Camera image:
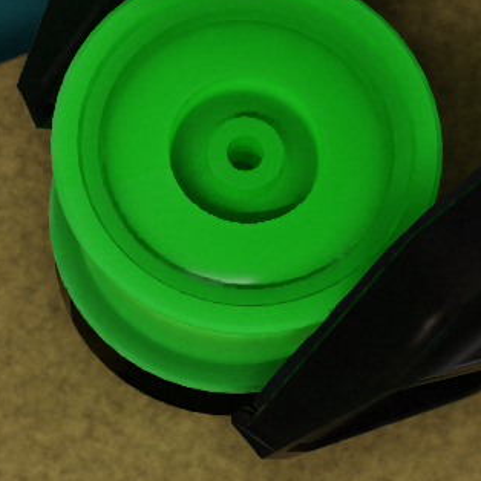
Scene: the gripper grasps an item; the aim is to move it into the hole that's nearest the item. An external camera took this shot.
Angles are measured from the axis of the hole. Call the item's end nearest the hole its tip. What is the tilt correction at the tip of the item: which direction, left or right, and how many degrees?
Right, 7°
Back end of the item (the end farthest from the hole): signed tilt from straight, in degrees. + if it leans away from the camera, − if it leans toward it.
-4°
